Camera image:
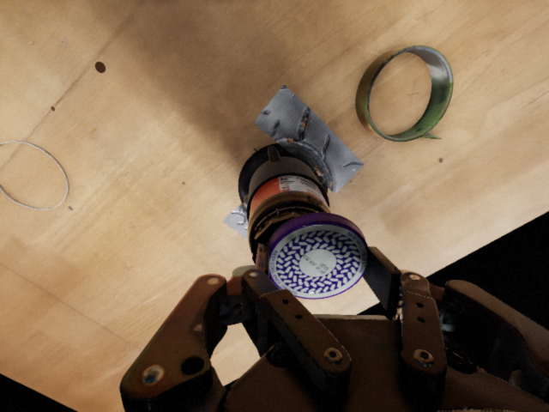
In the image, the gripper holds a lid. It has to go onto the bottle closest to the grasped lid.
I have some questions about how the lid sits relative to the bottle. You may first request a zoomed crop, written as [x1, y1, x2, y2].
[230, 170, 420, 360]
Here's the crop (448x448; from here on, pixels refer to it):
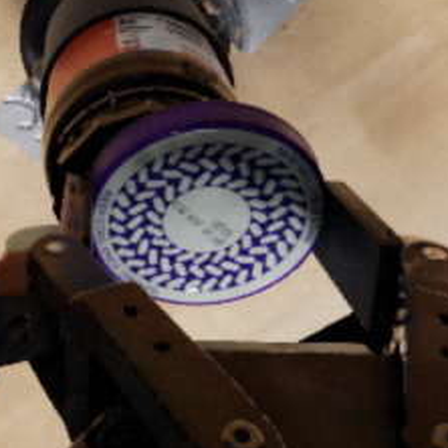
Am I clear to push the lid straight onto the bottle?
No. Swing the lid's back end 5° toward the viewer, pivoting on its leading end. Move the lid 13 mm to the left and 1 mm away from the viewer. Then guide it straight on.
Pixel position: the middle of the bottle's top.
(154, 202)
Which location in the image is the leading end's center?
(201, 200)
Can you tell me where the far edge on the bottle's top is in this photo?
(173, 279)
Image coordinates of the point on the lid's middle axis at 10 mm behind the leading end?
(207, 224)
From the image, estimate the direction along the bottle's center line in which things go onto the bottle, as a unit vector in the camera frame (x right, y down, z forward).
[-0.02, -0.41, 0.91]
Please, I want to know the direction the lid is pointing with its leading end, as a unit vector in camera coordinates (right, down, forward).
[-0.01, -0.49, 0.87]
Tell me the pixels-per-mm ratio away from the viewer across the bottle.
2.8
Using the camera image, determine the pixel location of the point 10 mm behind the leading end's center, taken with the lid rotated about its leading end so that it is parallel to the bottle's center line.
(208, 222)
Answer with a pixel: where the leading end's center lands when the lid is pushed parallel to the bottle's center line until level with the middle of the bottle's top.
(198, 190)
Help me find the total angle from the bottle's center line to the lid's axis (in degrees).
5°
